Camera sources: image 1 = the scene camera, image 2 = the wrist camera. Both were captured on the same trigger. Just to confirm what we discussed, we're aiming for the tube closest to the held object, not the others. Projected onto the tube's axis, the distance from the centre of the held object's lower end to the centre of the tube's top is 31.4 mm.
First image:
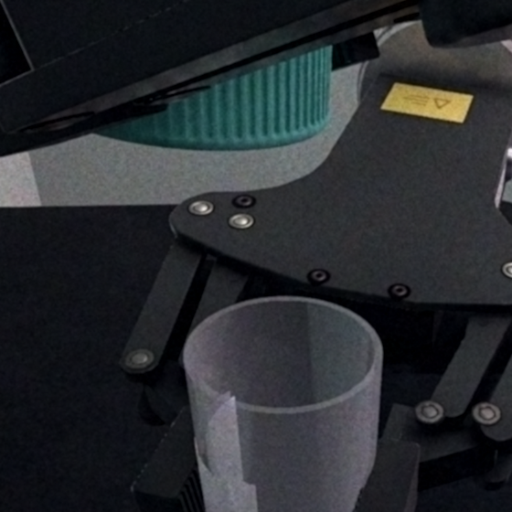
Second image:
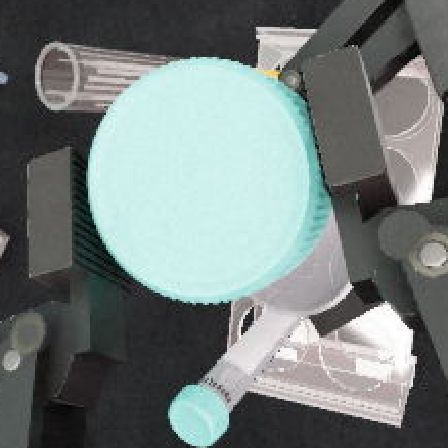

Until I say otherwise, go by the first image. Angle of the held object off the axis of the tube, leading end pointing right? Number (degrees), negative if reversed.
-3
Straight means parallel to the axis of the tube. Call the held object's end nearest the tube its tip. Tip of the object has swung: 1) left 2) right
1
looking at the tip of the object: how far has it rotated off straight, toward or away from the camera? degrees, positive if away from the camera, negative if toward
-3°
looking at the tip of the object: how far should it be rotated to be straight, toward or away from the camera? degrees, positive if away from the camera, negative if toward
+3°
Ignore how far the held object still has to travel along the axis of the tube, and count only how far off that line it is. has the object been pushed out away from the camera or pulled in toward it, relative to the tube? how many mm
pushed out away from the camera, 10 mm
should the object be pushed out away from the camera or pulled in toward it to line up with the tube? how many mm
pulled in toward the camera, 10 mm
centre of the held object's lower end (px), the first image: [191, 104]
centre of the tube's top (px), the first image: [286, 348]
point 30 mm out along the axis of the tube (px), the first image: [278, 148]
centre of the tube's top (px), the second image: [291, 247]
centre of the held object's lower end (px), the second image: [223, 180]
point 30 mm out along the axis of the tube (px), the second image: [243, 270]
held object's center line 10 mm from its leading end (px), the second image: [203, 181]
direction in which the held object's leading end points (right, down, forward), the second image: [0.27, -0.04, 0.96]
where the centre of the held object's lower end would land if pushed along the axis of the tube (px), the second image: [278, 176]
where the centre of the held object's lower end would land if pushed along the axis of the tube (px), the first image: [214, 312]
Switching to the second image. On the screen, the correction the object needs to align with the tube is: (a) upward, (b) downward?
(b) downward
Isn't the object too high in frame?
Yes
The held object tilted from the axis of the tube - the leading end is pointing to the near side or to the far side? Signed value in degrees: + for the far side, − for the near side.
4
